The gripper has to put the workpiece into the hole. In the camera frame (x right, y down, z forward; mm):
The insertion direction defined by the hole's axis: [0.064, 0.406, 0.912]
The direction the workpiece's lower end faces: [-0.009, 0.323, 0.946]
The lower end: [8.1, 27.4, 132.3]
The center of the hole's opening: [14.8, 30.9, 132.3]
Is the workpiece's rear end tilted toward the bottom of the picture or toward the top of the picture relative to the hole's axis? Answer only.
Down
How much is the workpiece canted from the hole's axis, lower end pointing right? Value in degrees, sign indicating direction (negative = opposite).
-4.2
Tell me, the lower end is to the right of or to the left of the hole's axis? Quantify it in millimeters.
Left, 6.6 mm
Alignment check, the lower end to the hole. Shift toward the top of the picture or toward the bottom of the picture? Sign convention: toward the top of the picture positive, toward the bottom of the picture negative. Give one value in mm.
-3.2
